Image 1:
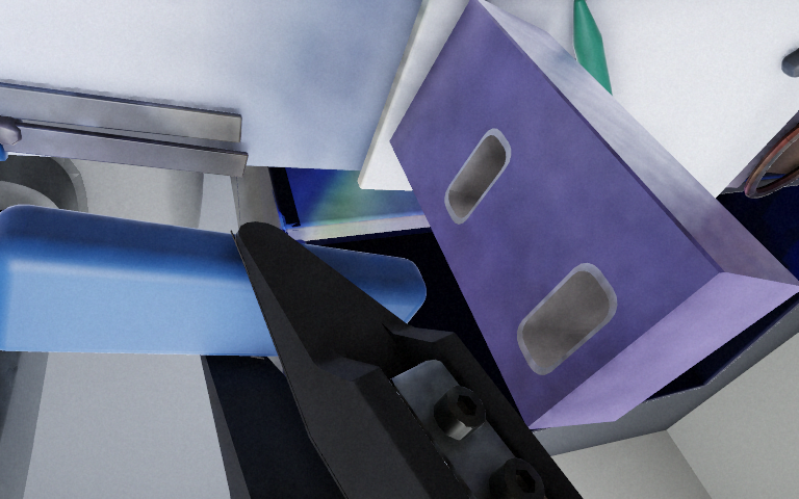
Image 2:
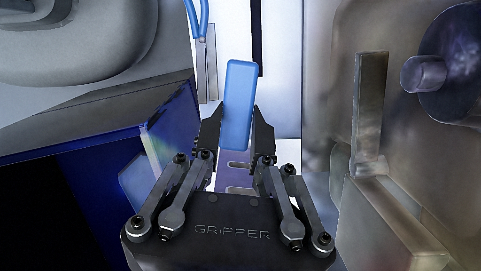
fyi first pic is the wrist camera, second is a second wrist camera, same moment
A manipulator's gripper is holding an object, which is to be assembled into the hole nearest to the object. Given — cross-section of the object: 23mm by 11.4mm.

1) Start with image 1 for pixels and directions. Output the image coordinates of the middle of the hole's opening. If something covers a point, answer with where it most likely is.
[562, 320]
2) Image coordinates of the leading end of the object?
[401, 310]
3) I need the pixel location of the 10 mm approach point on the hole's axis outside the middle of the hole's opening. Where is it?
[529, 318]
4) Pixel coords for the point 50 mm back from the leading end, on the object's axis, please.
[130, 288]
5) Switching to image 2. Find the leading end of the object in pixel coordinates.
[232, 149]
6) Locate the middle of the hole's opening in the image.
[242, 192]
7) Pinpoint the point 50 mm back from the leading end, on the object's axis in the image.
[240, 85]
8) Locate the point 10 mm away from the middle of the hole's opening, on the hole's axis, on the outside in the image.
[244, 180]
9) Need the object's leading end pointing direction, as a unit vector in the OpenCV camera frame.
[-0.13, 0.94, 0.33]
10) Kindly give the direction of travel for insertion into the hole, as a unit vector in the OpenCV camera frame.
[-0.12, 0.93, 0.34]
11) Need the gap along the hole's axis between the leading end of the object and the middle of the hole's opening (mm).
32 mm
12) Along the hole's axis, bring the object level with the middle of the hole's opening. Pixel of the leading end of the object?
[228, 184]
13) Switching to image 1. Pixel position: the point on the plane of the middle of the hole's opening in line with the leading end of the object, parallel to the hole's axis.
[512, 317]
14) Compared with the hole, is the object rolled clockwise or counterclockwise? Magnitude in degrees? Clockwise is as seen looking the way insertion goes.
counterclockwise, 1 degree
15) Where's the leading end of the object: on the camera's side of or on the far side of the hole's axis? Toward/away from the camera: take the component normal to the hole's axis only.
far side
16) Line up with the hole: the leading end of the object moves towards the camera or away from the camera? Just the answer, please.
towards
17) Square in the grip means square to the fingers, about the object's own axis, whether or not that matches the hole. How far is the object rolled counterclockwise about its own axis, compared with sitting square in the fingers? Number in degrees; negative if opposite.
1
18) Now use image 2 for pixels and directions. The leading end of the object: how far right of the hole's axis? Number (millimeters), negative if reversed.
-12
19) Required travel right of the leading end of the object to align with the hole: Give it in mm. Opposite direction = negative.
12
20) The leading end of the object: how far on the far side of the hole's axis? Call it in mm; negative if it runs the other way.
9
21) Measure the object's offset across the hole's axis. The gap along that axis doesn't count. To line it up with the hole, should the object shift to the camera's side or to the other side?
the camera's side
